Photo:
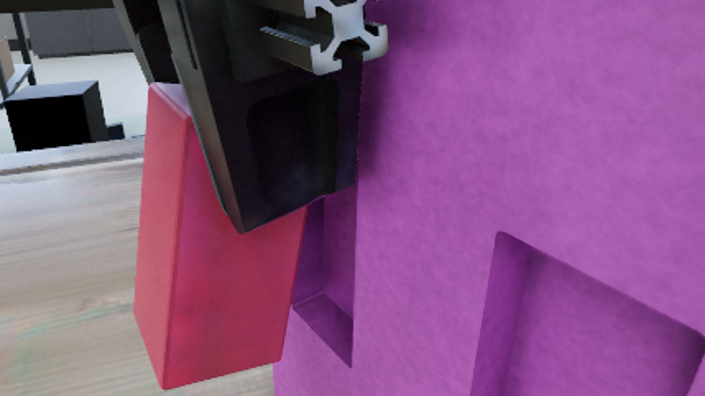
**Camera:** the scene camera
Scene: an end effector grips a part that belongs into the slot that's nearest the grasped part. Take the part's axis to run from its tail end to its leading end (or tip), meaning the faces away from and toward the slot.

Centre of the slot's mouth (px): x=319, y=246
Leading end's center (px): x=274, y=223
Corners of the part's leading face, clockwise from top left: x=266, y=88, x=325, y=120, x=282, y=362, x=237, y=296
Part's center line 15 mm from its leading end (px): x=216, y=228
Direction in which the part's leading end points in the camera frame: [0.85, -0.02, 0.53]
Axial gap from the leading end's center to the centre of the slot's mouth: 11.1 mm
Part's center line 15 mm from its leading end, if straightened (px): x=218, y=242
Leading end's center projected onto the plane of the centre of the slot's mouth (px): x=311, y=210
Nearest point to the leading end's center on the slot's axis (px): x=282, y=260

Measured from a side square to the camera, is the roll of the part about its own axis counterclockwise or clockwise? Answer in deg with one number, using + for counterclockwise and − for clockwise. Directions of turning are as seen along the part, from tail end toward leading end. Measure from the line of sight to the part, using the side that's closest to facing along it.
-28

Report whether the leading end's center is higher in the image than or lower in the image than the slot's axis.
Higher

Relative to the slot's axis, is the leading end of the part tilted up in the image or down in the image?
Down
